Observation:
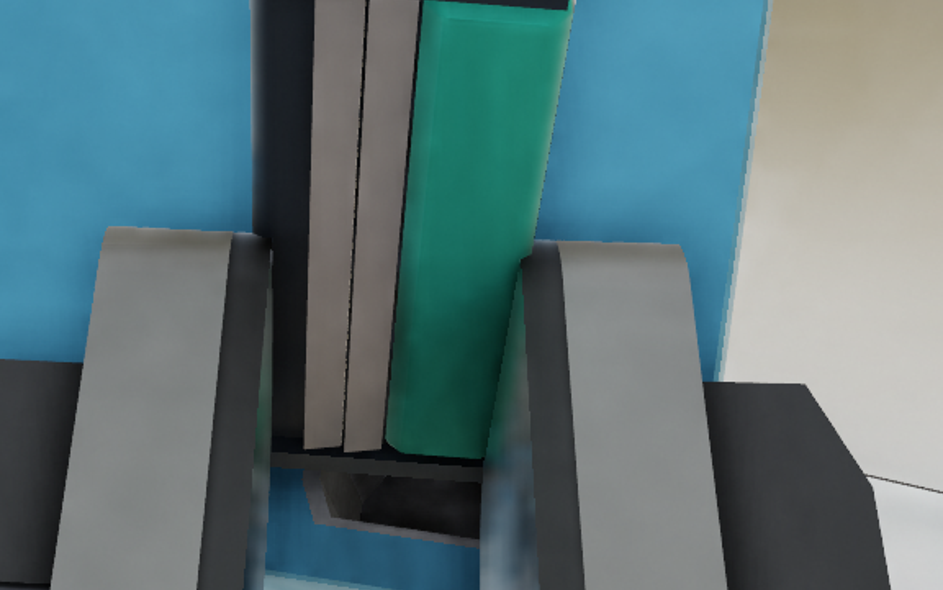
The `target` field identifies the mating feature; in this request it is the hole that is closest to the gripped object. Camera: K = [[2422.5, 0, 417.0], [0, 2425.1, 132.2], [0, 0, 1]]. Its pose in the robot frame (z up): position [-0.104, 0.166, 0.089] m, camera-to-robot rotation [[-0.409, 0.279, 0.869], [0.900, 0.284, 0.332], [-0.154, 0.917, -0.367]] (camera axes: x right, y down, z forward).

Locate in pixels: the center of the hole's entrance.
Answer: [455, 469]
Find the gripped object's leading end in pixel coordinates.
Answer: [376, 431]
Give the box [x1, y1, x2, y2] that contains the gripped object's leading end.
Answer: [256, 380, 496, 486]
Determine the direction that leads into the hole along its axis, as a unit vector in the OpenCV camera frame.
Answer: [0.09, 0.38, 0.92]
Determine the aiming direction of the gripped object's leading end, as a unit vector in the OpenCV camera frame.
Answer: [-0.05, 0.55, 0.83]
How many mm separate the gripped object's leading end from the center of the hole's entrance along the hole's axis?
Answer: 5 mm
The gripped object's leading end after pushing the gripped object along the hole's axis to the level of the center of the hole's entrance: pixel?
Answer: [387, 459]
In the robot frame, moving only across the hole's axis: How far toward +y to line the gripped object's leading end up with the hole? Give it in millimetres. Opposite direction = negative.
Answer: 3
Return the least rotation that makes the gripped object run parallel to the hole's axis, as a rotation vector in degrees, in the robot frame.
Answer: [-6, 11, 6]
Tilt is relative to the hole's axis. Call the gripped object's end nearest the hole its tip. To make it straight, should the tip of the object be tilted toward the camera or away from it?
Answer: The tip should be tilted 8° away from the camera.
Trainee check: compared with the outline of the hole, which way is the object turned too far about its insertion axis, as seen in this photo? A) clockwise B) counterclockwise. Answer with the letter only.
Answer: B
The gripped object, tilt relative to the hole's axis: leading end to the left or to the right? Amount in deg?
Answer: Left, 11 degrees
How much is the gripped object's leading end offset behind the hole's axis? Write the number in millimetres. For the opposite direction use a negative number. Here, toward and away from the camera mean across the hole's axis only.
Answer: 2
